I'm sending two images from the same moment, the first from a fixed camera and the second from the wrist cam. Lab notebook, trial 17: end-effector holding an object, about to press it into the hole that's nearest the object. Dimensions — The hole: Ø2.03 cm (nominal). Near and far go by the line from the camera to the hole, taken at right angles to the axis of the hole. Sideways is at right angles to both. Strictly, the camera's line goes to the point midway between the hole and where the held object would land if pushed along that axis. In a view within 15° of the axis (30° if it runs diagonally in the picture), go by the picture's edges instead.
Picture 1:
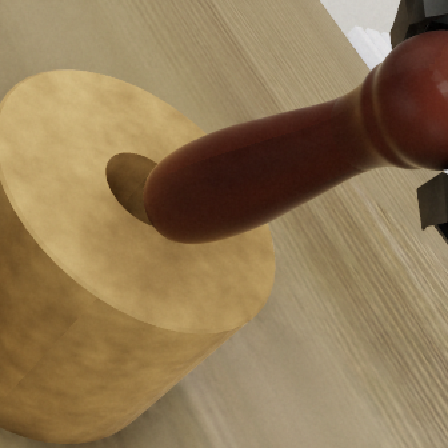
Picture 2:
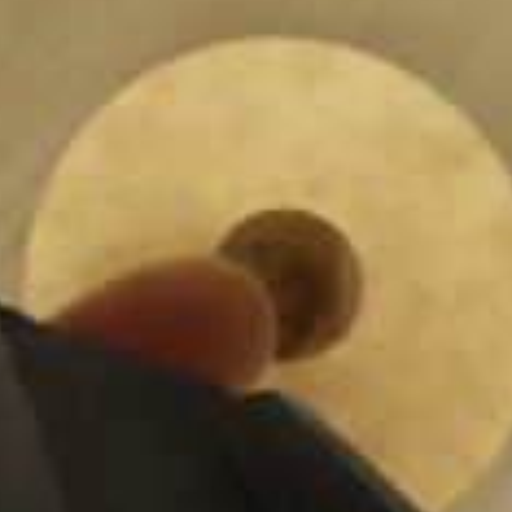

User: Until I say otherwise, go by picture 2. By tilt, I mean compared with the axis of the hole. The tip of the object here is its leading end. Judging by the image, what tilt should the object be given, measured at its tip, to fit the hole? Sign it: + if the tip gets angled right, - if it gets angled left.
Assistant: -23°
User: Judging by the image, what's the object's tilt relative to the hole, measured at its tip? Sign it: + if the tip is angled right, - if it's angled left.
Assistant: 23°
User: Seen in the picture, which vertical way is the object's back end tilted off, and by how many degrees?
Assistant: Down, 14°
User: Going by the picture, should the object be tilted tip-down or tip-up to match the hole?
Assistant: tip-down
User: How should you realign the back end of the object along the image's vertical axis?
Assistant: Tilt it up
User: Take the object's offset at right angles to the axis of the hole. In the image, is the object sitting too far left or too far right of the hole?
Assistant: Left
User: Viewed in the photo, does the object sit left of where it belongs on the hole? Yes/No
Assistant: Yes
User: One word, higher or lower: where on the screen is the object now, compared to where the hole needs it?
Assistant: lower
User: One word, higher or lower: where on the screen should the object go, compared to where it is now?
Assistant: higher
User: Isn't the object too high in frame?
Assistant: No
